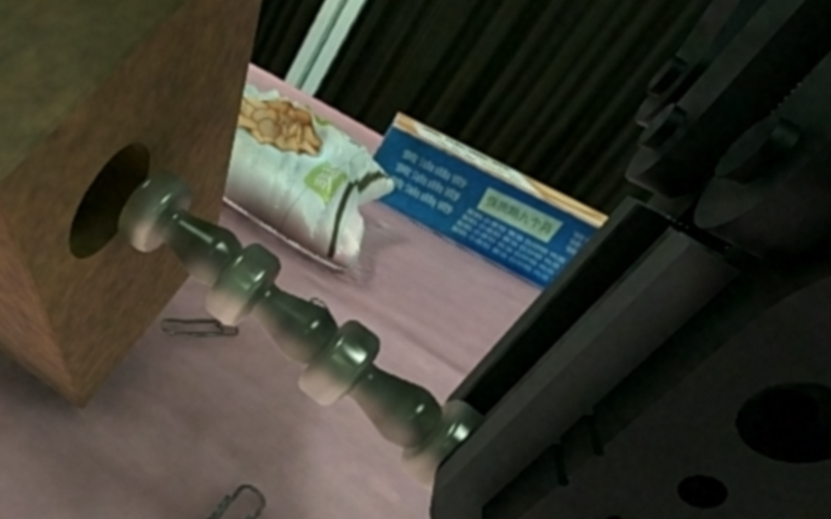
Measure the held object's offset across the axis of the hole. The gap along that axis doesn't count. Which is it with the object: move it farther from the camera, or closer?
Move it closer to the camera, 4.8 mm.
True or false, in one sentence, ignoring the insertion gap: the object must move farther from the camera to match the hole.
False, it must not move farther from the camera.
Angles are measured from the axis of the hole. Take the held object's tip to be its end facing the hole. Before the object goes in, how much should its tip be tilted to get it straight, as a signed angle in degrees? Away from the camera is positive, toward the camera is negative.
+2°
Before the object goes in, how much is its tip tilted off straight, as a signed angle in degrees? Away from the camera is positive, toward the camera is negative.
-2°
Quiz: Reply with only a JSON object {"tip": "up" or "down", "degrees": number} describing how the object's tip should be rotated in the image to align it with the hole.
{"tip": "down", "degrees": 5}
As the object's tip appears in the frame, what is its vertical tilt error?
Tip tilted up
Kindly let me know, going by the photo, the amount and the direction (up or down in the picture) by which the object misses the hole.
Up, 2.4 mm
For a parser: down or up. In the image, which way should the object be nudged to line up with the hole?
down
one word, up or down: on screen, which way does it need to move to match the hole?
down
